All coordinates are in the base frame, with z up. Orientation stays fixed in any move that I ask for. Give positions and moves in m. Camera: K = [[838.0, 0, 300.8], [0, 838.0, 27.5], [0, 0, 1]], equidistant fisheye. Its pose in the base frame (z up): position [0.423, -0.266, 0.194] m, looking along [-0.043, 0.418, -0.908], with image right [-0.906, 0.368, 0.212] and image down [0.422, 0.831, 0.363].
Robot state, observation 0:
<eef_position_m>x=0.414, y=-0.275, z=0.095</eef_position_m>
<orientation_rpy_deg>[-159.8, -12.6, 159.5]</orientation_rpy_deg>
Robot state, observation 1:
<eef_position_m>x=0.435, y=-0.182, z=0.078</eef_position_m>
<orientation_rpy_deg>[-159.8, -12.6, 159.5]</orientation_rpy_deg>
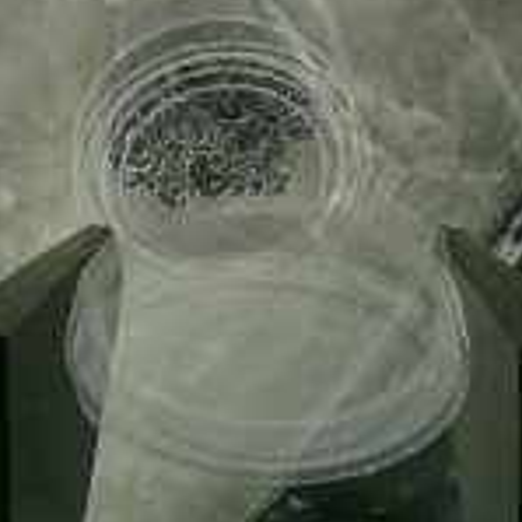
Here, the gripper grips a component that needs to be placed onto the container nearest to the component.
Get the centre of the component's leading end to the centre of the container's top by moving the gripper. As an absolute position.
x=0.436, y=-0.182, z=0.034
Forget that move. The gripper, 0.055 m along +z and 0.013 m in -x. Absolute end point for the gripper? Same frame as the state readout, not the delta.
x=0.422, y=-0.182, z=0.133
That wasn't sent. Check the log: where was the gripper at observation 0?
x=0.414, y=-0.275, z=0.095
